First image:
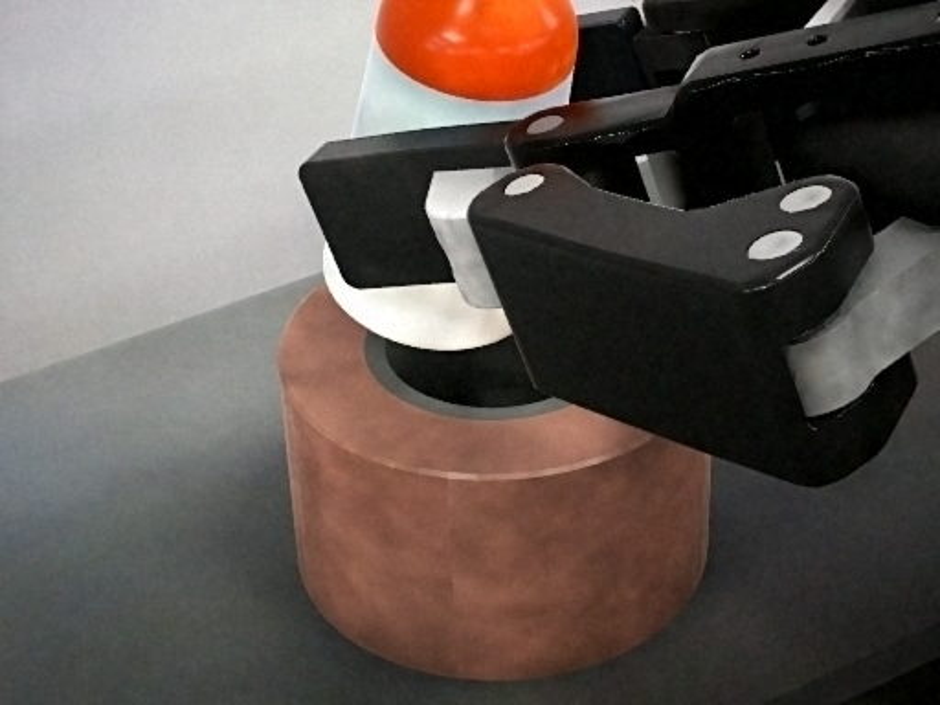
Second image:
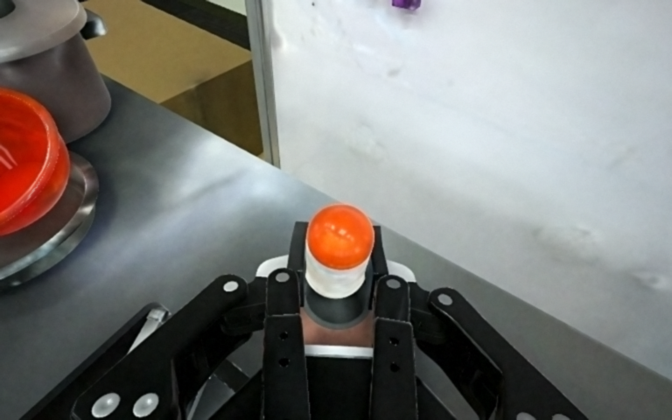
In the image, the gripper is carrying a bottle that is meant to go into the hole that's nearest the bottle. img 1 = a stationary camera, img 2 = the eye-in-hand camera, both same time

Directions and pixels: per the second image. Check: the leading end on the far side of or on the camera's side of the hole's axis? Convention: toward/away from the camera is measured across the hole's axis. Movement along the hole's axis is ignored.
Far side

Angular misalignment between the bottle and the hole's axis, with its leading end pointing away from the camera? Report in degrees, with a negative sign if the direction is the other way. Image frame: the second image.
13

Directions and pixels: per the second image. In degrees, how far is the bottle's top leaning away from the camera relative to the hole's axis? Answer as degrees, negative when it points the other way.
-13

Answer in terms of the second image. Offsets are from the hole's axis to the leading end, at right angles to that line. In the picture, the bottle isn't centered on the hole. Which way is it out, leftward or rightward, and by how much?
Leftward, 3.4 mm

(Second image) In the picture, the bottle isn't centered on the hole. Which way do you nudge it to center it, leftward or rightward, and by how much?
Rightward, 3.4 mm
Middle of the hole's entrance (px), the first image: [495, 341]
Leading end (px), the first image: [430, 281]
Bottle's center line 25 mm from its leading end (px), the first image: [454, 156]
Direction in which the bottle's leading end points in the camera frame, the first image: [-0.15, 0.73, 0.67]
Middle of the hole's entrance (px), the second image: [337, 292]
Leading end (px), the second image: [335, 268]
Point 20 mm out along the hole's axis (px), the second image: [340, 275]
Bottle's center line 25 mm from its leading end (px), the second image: [337, 253]
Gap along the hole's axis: 9.8 mm
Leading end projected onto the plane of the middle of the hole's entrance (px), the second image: [333, 276]
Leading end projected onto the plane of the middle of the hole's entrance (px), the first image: [433, 332]

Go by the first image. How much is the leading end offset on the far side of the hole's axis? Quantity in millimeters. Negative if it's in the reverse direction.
3.2

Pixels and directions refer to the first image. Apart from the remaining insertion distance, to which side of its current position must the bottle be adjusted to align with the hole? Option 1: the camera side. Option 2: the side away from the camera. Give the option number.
1
